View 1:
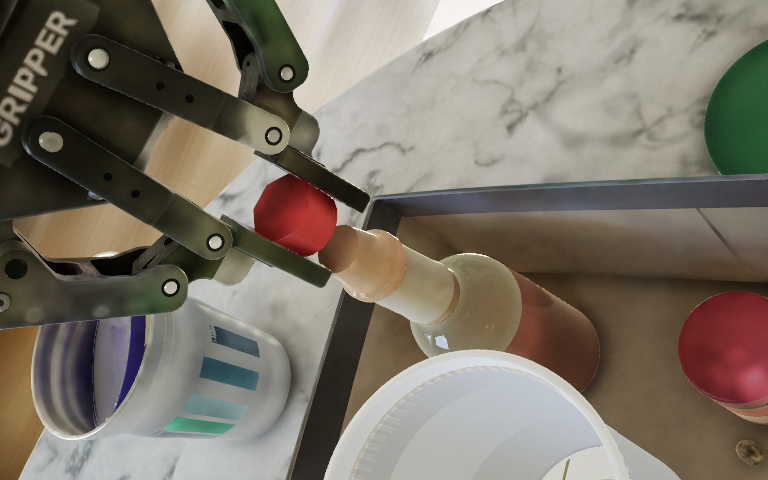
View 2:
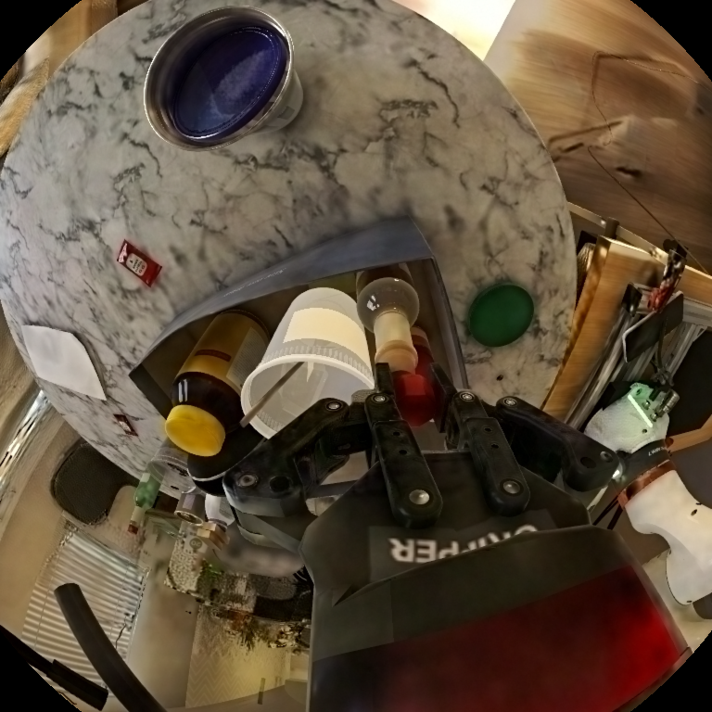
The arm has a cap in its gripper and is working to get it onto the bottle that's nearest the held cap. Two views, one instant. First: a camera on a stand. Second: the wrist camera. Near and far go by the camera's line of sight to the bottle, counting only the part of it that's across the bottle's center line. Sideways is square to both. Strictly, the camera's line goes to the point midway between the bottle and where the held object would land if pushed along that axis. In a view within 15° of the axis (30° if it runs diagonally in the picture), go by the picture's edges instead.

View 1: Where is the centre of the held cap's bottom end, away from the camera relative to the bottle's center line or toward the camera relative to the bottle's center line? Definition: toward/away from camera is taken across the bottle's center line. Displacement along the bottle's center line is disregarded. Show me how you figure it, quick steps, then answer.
View 1: leading end at [309, 223], bottle at [337, 248]
View 2: leading end at [408, 391], bottle at [399, 382]
Let g be the gap along the axis, d the offset away from view 1's camera, and s the offset downward in view 1
s ≈ -3.2 mm
In view 1 it looks 12.2 mm out along the axis: 0.68 g + 0.73 d + 0.01 s = 12.2
In view 2 it looks 5.3 mm out along the axis: 0.68 g - 0.72 d - 0.12 s = 5.3
Solving: g = 12.6 mm, d = 5.0 mm
=> Away

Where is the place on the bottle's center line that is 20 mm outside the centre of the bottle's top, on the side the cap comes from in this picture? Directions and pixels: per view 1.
[300, 230]

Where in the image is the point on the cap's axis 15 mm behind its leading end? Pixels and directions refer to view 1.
[279, 208]

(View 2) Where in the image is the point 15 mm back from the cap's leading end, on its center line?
[412, 412]

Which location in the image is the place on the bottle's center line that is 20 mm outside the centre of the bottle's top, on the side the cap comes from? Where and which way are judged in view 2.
[403, 408]

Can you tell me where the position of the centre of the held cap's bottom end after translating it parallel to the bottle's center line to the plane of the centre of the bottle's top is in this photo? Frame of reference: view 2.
[406, 375]

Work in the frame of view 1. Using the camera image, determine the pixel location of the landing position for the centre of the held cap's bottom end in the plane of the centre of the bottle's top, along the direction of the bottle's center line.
[332, 235]
